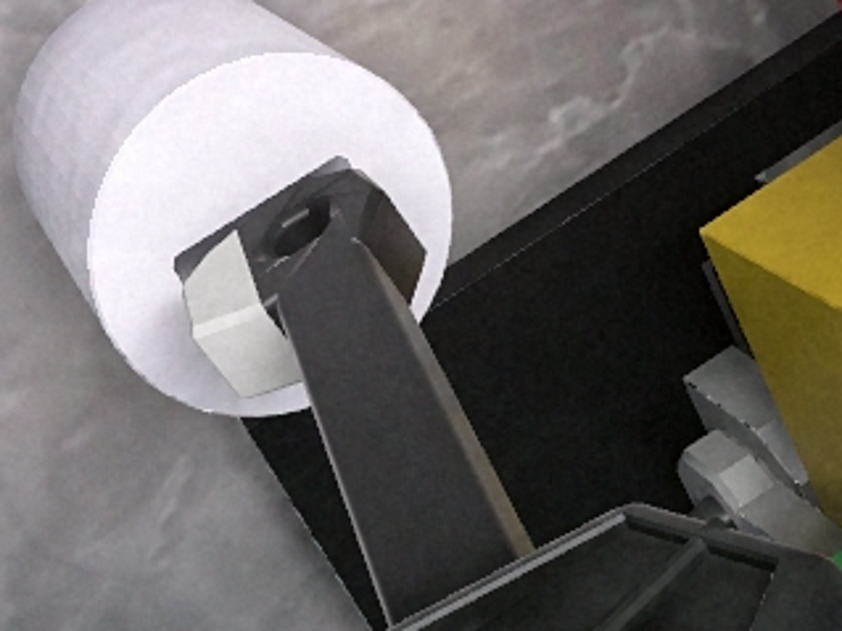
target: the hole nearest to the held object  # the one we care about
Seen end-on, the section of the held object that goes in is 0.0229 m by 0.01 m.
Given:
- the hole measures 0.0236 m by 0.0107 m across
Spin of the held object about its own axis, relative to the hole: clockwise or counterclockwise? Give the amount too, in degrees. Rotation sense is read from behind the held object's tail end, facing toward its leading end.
counterclockwise, 7°
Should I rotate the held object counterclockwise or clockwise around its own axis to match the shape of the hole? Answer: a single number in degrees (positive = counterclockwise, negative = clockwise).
-7
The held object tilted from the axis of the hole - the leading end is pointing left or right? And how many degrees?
right, 9°
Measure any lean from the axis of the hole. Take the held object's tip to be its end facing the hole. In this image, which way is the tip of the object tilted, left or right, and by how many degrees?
Right, 9 degrees
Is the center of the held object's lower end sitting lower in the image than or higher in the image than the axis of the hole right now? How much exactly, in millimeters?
higher, 6 mm
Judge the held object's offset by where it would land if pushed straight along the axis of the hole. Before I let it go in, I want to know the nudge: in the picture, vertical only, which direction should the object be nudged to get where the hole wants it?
Down
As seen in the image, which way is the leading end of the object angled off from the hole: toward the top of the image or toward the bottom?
top
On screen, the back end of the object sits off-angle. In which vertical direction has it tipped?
Down
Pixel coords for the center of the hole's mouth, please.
[277, 242]
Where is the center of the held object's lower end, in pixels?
[290, 238]
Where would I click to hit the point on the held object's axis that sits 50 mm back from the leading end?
[400, 509]
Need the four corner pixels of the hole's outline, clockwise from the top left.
[168, 260], [343, 151], [382, 225], [211, 332]
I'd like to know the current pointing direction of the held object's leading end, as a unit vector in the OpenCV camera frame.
[-0.10, -0.41, 0.91]
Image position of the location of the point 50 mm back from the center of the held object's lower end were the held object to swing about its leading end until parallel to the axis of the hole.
[505, 445]
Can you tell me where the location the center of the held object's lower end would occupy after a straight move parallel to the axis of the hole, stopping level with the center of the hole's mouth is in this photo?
[242, 192]
